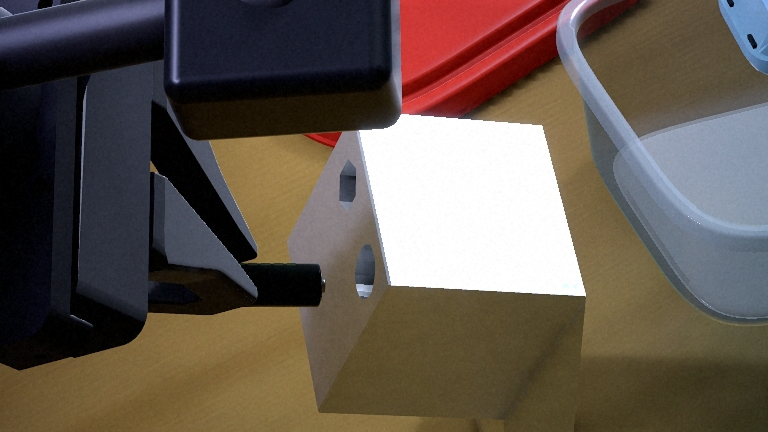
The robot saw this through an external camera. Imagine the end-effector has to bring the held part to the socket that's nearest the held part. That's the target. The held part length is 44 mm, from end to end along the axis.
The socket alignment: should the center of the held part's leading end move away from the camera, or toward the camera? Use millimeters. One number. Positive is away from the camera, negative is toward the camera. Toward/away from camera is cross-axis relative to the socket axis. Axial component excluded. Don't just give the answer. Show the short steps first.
Leading end at [324, 285], socket at [365, 271]
Gap along the axis ≈ 9.9 mm
Pushed straight in, it lands at [364, 287]
Its miss has a component of 0.2 px toward the camera
Scale that way ≈ 1.51 px/mm
Offset = 0.2 / 1.51 = 0.1 mm
=> 0.1

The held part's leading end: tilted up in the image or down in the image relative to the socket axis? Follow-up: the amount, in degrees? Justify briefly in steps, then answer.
Leading end at [324, 285]
10 mm back along its center line: [282, 285]
If it were straight, that would be at [284, 283]
The difference has a component of 2.3 px down in the image
At about 4.3 px/mm, that's 2.3 / 4.3 = 0.5 mm
Its back end leans asin(0.5 / 10) = 3° that way, so its leading end points up in the image
=> 3° up

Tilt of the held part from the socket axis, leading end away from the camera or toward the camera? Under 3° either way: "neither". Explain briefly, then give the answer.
If it were straight, the held part would be seen about 70° from end-on
It's seen about 83° from end-on
Its back end leans 83 - 70 = 13° away from the camera, so its leading end points toward the camera
=> Toward

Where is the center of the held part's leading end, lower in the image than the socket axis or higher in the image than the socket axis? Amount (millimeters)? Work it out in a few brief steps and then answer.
Leading end at [324, 285], socket at [365, 271]
Gap along the axis ≈ 9.9 mm
Pushed straight in, it lands at [364, 287]
Its miss has a component of 16.4 px down in the image
Scale that way ≈ 4.26 px/mm
Offset = 16.4 / 4.26 = 3.8 mm
=> 3.8 mm lower
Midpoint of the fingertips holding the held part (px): [234, 281]
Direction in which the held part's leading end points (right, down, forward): [0.99, 0.01, 0.14]
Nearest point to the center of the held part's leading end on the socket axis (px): [325, 269]
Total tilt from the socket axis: 14°
